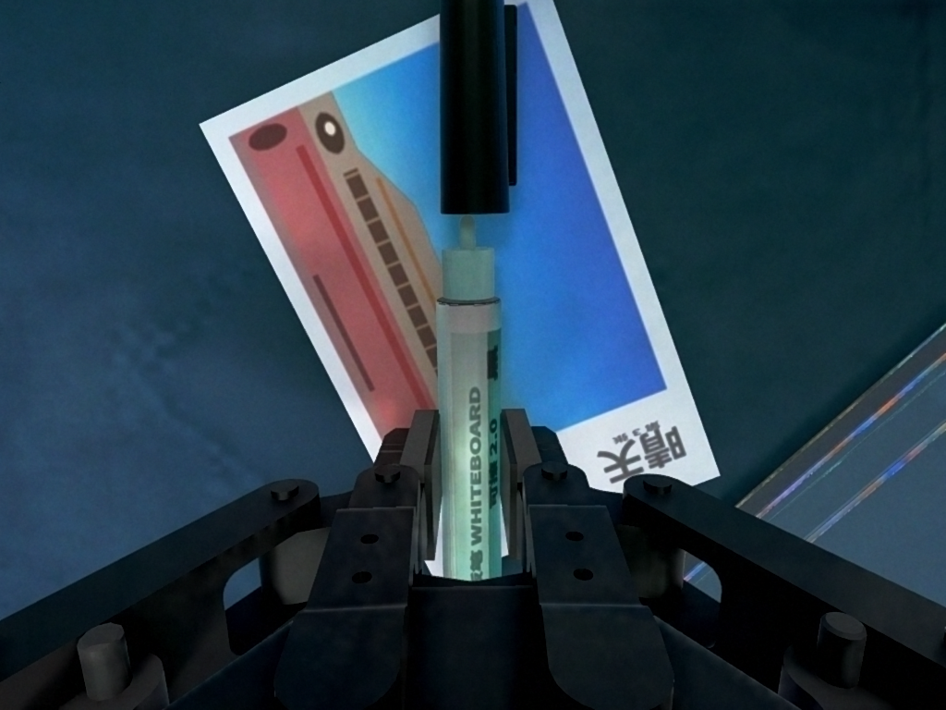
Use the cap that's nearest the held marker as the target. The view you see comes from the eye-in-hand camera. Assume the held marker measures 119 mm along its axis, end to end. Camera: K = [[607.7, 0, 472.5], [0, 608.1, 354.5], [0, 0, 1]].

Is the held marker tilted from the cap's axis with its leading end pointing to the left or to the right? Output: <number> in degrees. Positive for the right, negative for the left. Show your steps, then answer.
Leading end at [467, 214]
50 mm back along its center line: [470, 416]
If it were straight, that would be at [471, 415]
The difference has a component of 1.1 px to the left
At about 3.92 px/mm, that's 1.1 / 3.92 = 0.3 mm
Its rear end leans asin(0.3 / 50) = 0° that way
Answer: 0
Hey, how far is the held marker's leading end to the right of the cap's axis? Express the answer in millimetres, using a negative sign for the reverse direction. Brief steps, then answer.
Leading end at [467, 214], cap at [475, 213]
Gap along the axis ≈ 0.3 mm
Pushed straight in, it lands at [467, 213]
Its miss has a component of 7.6 px to the left
Scale that way ≈ 4.26 px/mm
Offset = 7.6 / 4.26 = 1.8 mm
Answer: -1.8
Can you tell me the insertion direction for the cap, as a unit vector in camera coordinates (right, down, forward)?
[-0.02, -0.97, -0.26]
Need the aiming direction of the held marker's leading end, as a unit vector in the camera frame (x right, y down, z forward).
[-0.01, -0.97, -0.25]
